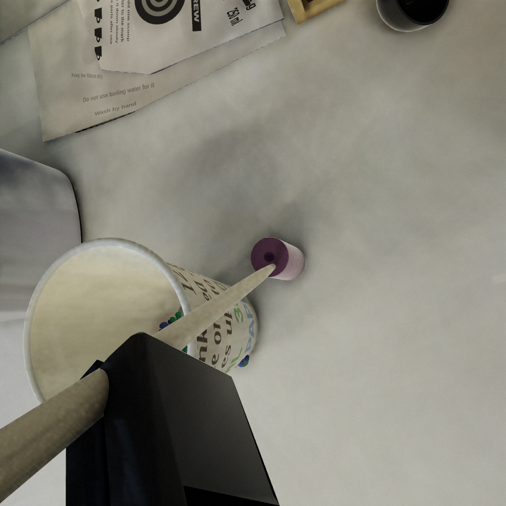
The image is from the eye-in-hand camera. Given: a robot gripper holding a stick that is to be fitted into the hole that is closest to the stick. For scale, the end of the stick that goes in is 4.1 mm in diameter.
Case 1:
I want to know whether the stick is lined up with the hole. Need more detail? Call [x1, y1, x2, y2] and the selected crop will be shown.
[230, 230, 330, 330]
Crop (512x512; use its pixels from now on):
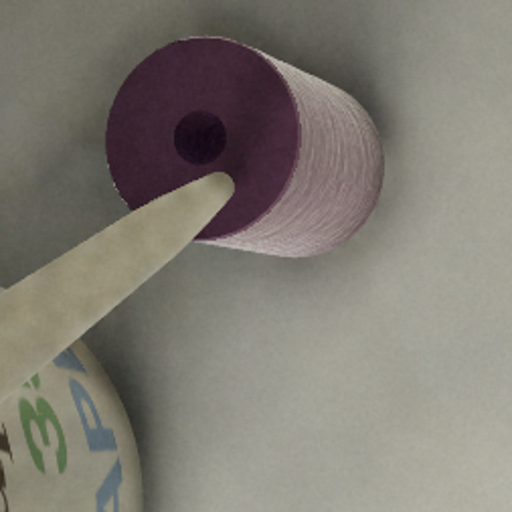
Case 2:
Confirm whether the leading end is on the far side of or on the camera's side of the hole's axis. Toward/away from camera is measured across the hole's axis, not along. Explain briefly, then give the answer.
Leading end at x=219, y=186, hole at x=200, y=137
Gap along the axis ≈ 3.2 mm
Pushed straight in, it lands at x=228, y=189
Its miss has a component of 41.5 px towards the camera
Scale that way ≈ 8.7 px/mm
Offset = 41.5 / 8.7 = 4.8 mm
Answer: camera's side
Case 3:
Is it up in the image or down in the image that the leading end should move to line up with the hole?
up
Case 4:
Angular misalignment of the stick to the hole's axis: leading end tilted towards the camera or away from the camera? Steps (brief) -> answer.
Leading end at x=219, y=186
50 mm back along its center line: x=146, y=239
If it were straight, that would be at x=35, y=141
The difference has a component of 126.4 px towards the camera
At about 11.0 px/mm, that's 126.4 / 11.0 = 11.5 mm
Its back end leans asin(11.5 / 50) = 13° that way, so its leading end points away from the camera
Answer: away
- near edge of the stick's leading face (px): x=234, y=190
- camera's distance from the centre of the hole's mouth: 23.0 cm
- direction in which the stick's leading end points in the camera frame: [0.17, -0.06, 0.98]
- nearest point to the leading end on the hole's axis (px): x=190, y=134
